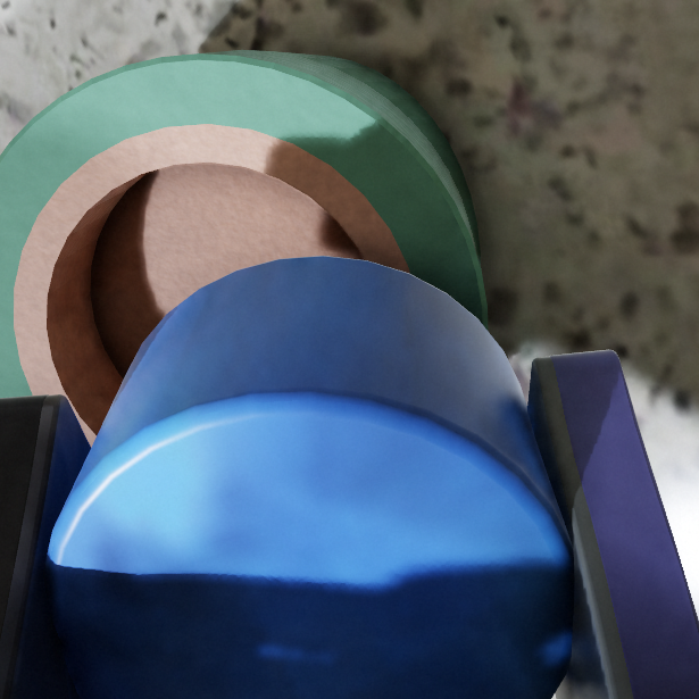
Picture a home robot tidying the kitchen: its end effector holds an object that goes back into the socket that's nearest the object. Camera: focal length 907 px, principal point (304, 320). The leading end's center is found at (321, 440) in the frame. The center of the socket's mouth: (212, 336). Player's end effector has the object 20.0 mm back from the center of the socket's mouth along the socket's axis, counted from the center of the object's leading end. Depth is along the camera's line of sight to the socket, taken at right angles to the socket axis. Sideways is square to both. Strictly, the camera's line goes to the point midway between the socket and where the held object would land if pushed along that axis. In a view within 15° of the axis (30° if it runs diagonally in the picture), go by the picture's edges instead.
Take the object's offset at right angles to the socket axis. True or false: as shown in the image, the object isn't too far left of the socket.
True

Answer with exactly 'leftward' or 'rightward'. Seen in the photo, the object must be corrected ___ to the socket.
leftward

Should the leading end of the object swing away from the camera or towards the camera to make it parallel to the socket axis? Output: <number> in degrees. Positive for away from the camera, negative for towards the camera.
6

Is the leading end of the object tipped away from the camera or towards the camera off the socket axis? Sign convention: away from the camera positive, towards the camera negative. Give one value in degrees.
-6

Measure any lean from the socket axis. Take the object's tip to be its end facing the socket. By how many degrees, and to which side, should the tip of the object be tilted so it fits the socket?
7° to the right

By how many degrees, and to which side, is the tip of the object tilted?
7° to the left

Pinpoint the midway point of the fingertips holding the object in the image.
(306, 422)

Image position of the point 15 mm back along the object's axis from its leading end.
(315, 535)

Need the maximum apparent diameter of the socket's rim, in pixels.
347

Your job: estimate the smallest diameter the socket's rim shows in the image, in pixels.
319

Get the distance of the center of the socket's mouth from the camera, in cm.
11.3 cm

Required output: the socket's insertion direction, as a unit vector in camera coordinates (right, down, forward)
[0.12, -0.30, 0.95]

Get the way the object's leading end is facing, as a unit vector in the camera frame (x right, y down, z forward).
[0.05, -0.44, 0.90]

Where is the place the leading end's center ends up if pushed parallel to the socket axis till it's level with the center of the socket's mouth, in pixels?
(338, 371)

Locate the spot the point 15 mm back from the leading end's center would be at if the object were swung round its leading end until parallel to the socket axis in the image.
(303, 513)
